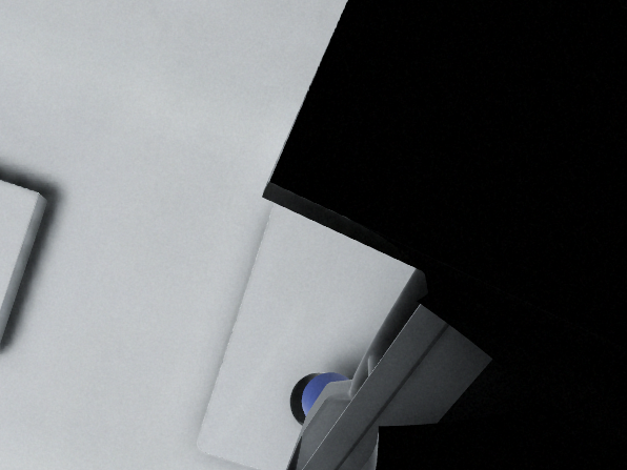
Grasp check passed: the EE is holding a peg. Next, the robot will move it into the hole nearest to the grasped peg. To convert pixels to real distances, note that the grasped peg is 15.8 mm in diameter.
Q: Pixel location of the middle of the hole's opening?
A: (319, 401)

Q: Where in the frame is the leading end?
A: (329, 399)

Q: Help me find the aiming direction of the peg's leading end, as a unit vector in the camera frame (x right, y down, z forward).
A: [-0.11, -0.18, 0.98]

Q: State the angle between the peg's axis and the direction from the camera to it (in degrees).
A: 17

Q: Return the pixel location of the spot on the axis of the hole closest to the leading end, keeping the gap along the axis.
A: (324, 404)

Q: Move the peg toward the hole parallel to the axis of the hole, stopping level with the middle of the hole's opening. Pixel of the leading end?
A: (323, 397)

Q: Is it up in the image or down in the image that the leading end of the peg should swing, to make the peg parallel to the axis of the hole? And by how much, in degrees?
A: Hard to tell from this view: probably between 6° up and 22° down. I'd look again from closer, or from another side.

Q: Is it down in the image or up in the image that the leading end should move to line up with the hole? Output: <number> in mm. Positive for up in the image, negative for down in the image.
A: -1.4

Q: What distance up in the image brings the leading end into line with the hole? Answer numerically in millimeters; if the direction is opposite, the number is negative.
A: -1.4

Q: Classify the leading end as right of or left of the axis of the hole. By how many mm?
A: 1.4 mm right

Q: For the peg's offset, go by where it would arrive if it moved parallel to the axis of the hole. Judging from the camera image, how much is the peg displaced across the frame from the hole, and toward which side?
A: 1.4 mm toward the right

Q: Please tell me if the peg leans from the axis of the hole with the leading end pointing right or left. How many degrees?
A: Can't tell exactly from this view: somewhere between 4° left and 24° right. I'd look again from closer, or from another side.
